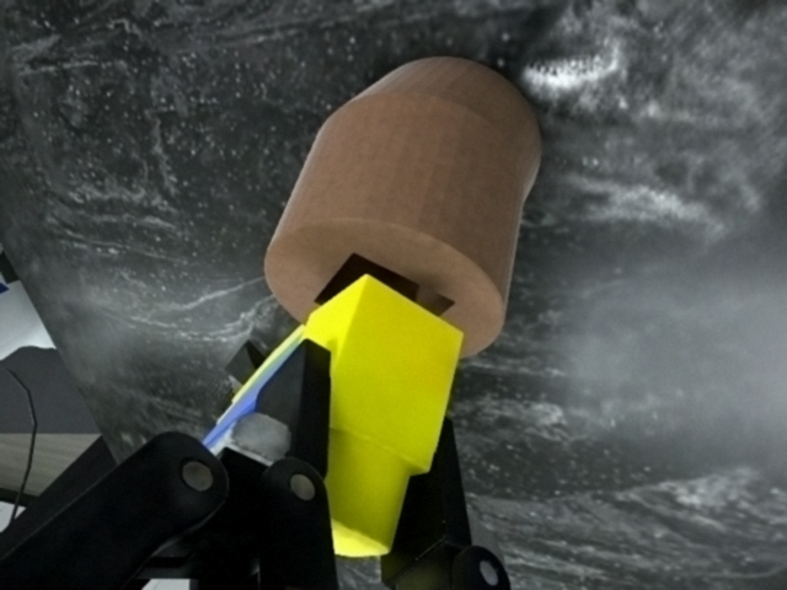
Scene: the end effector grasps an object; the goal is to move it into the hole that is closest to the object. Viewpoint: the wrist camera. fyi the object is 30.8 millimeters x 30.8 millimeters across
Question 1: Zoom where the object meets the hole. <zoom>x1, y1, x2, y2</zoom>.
<zoom>140, 100, 550, 510</zoom>
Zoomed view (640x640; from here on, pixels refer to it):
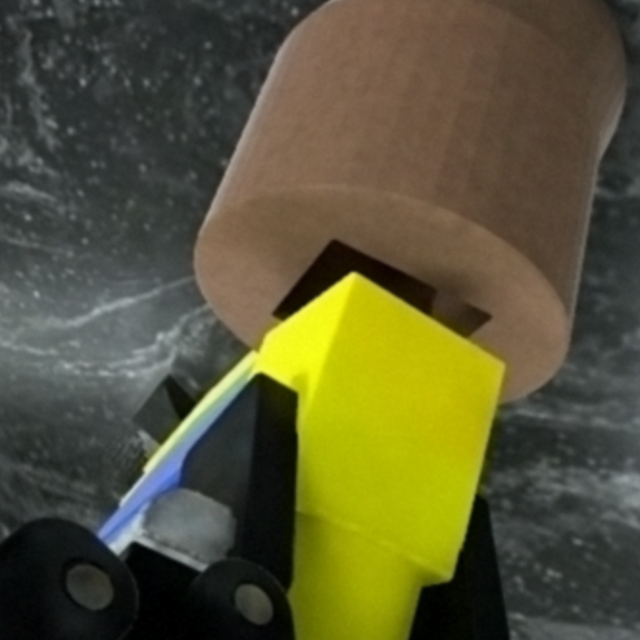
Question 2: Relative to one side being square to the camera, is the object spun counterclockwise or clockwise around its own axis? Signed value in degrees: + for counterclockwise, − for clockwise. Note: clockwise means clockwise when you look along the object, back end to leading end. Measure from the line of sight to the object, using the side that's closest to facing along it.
-24.3
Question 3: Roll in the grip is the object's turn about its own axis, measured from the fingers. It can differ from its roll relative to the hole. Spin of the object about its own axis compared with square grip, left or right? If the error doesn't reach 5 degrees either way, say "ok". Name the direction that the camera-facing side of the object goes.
ok
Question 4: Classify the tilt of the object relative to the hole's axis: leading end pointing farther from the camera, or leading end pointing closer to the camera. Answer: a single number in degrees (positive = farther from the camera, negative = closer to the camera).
0.0
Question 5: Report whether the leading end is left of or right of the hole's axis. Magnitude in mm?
2 mm right
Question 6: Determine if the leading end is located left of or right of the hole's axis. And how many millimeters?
2 mm right
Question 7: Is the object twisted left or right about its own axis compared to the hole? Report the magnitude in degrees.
7.8 degrees right
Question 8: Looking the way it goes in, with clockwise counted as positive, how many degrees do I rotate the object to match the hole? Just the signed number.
-7.8
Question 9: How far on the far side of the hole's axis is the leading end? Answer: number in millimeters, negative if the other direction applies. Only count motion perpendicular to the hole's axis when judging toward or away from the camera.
-10
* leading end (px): (381, 348)
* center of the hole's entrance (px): (376, 315)
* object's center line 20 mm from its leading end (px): (348, 452)
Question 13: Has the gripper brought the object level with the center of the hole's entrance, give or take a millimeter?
no
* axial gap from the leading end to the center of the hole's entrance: 12 mm
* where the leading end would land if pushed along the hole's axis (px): (398, 290)
